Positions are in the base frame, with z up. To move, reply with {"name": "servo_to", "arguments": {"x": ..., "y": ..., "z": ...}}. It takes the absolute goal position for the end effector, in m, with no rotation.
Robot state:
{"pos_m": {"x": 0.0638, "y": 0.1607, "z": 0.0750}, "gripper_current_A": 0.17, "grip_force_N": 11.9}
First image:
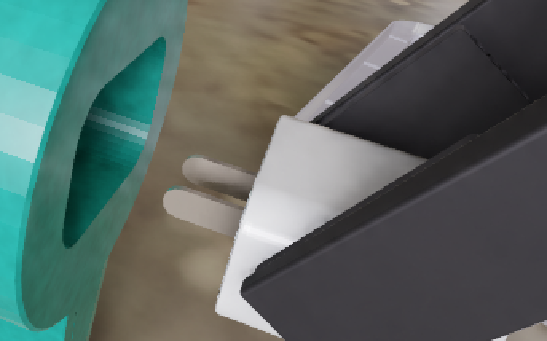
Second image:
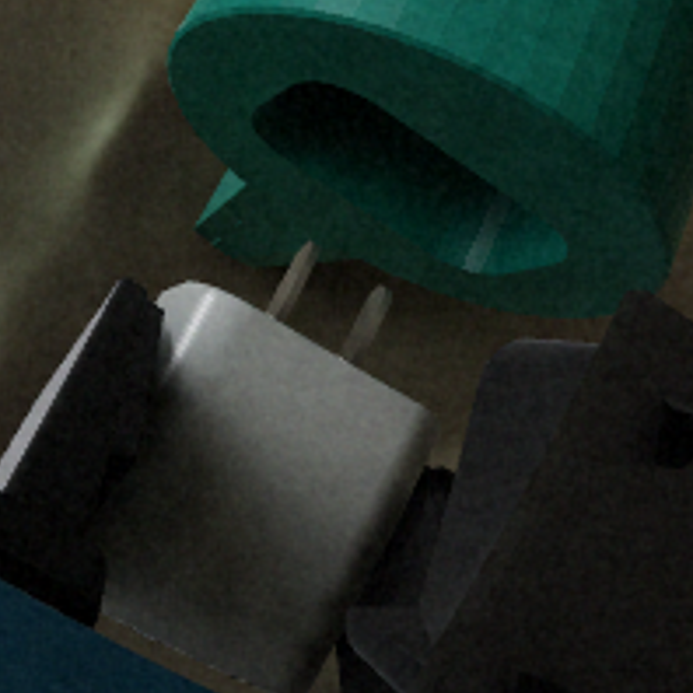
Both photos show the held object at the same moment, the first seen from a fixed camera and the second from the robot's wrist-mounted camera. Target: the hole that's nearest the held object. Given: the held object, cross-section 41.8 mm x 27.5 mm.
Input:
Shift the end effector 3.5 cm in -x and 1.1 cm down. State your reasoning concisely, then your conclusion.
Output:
Now at {"x": 0.0638, "y": 0.1607, "z": 0.0750}
Move by {"x": -0.0350, "y": 0.0000, "z": -0.0110}
x: 0.0638 - 0.0350 = 0.0288
y: 0.1607 + 0.0000 = 0.1607
z: 0.0750 - 0.0110 = 0.0640
Final answer: {"name": "servo_to", "arguments": {"x": 0.0288, "y": 0.1607, "z": 0.0640}}
